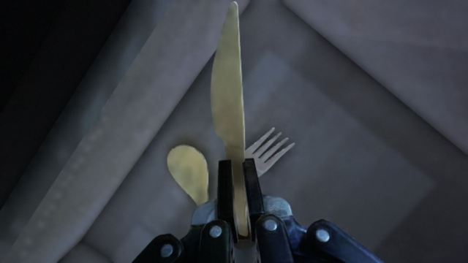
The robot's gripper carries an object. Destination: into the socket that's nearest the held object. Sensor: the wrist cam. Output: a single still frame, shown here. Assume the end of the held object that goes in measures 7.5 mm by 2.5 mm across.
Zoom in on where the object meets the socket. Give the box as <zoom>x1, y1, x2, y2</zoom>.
<zoom>200, 163, 300, 263</zoom>
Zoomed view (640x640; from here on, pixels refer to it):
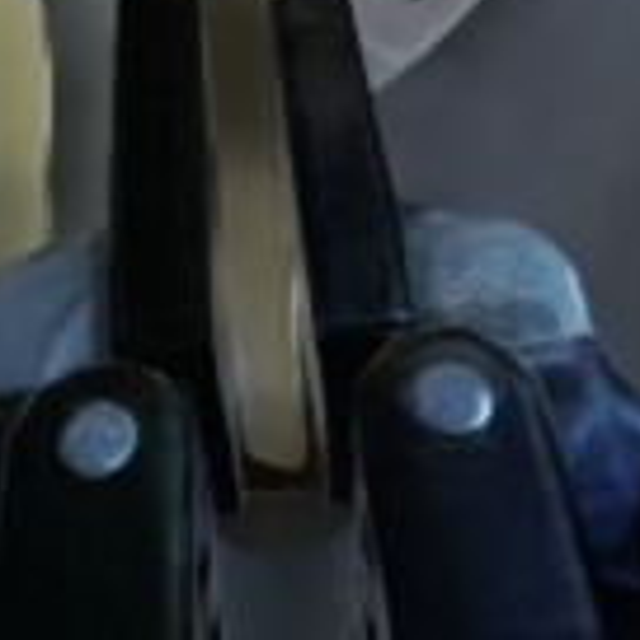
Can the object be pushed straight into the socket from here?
No. Twist the object 19 degrees counterclockwise, as seen from its back end. Then push it straight in.
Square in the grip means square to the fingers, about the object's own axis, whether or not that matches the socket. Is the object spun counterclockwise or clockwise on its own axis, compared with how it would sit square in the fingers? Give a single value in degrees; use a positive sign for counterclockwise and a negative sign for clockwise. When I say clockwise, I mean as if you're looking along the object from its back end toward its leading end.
-23
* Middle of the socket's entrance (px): (275,466)
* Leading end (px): (275,455)
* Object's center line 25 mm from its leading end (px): (263,326)
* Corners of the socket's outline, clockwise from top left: (228,444), (320,442), (323,488), (228,491)
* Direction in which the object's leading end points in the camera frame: [0.07, 0.81, 0.59]
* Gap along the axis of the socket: 2.1 mm
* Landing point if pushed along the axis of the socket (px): (276,465)
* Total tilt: 2 degrees
